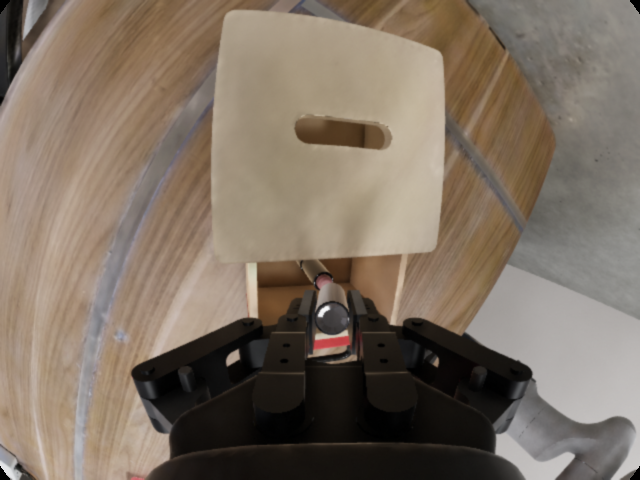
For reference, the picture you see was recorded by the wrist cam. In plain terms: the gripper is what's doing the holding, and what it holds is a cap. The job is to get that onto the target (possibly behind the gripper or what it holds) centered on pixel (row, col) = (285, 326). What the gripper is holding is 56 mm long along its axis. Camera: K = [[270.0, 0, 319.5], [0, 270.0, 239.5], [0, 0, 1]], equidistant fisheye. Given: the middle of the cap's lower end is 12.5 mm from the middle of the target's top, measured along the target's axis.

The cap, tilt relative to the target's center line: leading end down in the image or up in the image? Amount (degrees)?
13.8° down
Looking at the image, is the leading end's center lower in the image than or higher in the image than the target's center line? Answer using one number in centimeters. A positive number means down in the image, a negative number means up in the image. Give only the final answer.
0.3
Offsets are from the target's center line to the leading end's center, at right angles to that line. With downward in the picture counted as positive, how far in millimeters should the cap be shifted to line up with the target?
-3 mm
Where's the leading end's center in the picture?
(331, 295)
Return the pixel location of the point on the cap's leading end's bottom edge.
(331, 308)
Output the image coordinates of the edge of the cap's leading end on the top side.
(331, 282)
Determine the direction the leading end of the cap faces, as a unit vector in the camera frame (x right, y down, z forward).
[0.04, 0.00, 1.00]
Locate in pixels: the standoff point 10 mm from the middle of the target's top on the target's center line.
(330, 290)
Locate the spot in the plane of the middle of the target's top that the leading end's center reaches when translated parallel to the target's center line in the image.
(326, 288)
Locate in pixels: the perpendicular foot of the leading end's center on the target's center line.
(331, 292)
